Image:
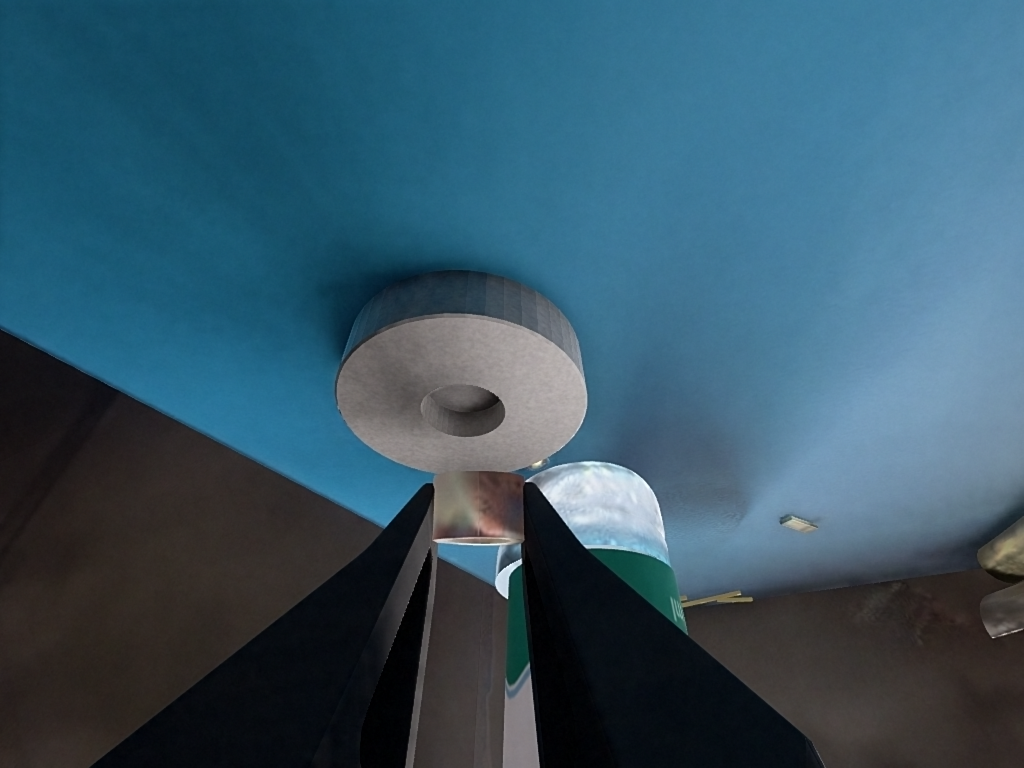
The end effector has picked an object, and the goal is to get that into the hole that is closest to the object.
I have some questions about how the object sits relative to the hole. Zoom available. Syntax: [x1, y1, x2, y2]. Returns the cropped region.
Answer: [360, 320, 630, 590]
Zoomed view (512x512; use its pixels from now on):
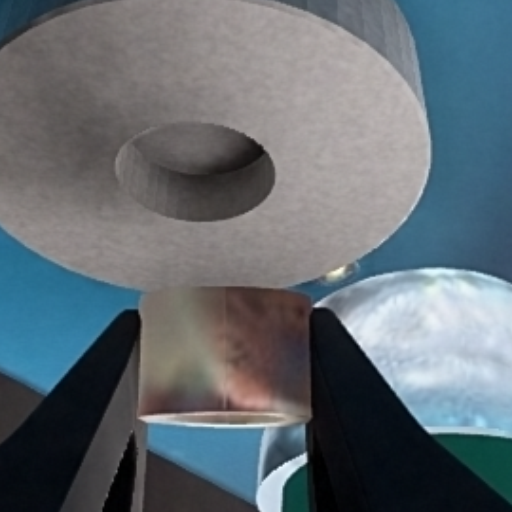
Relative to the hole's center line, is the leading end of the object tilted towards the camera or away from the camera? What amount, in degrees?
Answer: towards, 22°
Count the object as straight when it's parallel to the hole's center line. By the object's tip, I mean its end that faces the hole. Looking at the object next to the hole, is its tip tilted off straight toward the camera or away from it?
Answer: Its tip is tilted off toward the camera.
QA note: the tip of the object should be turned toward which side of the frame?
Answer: Right
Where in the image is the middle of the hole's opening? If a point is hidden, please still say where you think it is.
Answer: (195, 175)
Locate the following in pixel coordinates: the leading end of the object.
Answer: (226, 299)
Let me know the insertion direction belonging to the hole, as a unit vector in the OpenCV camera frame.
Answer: [-0.01, -0.74, 0.67]
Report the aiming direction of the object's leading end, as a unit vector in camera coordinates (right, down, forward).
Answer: [-0.01, -0.94, 0.34]
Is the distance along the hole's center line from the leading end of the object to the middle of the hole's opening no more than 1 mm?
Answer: no
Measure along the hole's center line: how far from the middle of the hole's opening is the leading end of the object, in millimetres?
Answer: 19.8 mm
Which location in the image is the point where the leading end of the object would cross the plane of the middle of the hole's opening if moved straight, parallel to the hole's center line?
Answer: (231, 178)
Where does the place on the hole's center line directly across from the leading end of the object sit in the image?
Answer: (186, 296)
